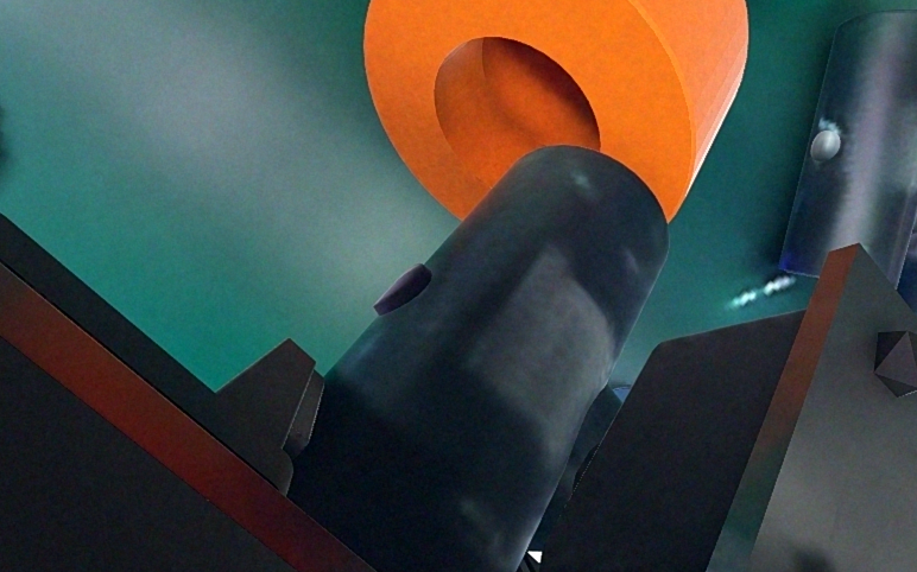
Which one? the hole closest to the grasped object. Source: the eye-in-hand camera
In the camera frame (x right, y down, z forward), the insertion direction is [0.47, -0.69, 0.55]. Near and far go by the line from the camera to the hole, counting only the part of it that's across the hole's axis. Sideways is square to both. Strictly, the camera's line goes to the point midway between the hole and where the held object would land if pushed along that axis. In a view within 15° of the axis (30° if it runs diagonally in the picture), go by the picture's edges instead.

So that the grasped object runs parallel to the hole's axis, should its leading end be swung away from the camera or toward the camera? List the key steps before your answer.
Leading end at (582, 222)
50 mm back along its center line: (491, 358)
If it were straight, that would be at (490, 368)
The difference has a component of 8.1 px toward the camera
At about 2.15 px/mm, that's 8.1 / 2.15 = 3.8 mm
Its back end leans asin(3.8 / 50) = 4° that way, so its leading end points away from the camera
Answer: toward

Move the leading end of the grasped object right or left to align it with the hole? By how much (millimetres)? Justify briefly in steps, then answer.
Leading end at (582, 222), hole at (513, 128)
Gap along the axis ≈ 17.4 mm
Pushed straight in, it lands at (606, 183)
Its miss has a component of 108.0 px right
Scale that way ≈ 3.55 px/mm
Offset = 108.0 / 3.55 = 30.4 mm
Answer: 30.4 mm left

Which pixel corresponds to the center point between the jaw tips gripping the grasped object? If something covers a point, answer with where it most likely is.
(368, 519)

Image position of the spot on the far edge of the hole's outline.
(482, 181)

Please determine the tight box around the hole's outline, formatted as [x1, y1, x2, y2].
[434, 36, 600, 203]

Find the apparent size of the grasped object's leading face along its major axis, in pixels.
180

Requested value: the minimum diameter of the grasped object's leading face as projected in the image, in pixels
134

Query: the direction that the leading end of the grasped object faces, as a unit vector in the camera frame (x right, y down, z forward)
[0.46, -0.64, 0.61]

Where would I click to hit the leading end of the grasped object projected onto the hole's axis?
(483, 163)
